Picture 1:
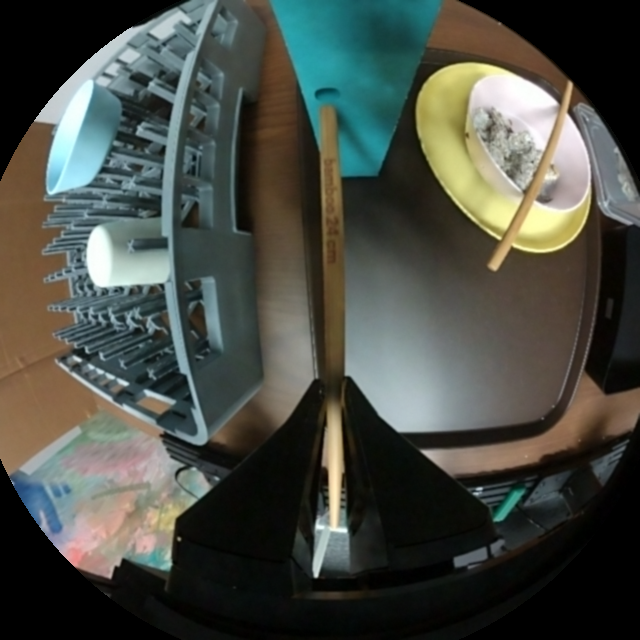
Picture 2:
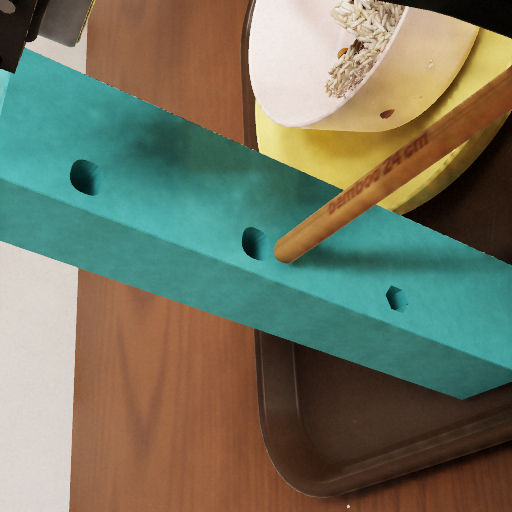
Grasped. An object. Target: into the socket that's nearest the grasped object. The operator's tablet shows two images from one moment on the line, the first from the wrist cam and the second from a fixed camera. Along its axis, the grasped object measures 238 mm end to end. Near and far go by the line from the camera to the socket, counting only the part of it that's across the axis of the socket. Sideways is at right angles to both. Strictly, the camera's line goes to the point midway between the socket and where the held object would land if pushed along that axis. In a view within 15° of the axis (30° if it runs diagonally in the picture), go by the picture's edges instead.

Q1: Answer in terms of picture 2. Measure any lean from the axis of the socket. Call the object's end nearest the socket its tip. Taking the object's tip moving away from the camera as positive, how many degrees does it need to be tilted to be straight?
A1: -3°
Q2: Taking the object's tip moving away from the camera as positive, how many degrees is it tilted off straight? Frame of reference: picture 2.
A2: 3°
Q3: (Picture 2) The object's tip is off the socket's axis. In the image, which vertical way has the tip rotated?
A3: Down
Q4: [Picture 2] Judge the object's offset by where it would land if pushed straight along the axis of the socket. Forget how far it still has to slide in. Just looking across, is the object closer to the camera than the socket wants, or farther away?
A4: farther away
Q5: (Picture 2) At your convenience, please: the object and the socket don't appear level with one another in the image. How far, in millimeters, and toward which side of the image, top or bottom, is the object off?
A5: Toward the bottom, 6.6 mm
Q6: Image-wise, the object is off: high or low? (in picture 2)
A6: Low
